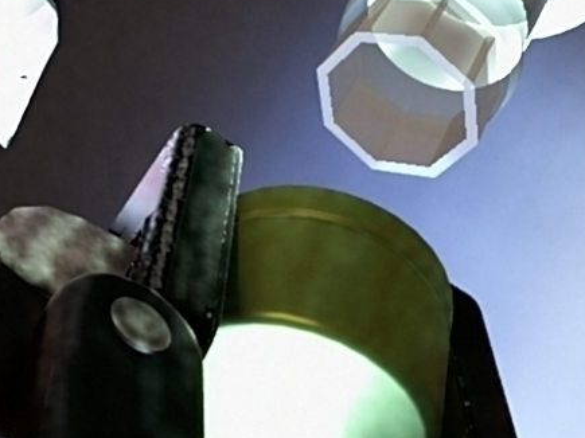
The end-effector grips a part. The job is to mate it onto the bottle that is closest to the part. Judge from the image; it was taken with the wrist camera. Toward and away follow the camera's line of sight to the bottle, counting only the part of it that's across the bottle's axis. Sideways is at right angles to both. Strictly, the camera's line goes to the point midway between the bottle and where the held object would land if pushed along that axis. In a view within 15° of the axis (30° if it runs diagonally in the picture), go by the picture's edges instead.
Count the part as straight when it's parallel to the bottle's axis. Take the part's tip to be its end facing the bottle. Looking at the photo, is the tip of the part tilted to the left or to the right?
To the left.
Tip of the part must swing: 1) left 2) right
2
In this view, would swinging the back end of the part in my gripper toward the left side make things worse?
No
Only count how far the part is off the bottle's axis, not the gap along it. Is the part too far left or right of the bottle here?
right
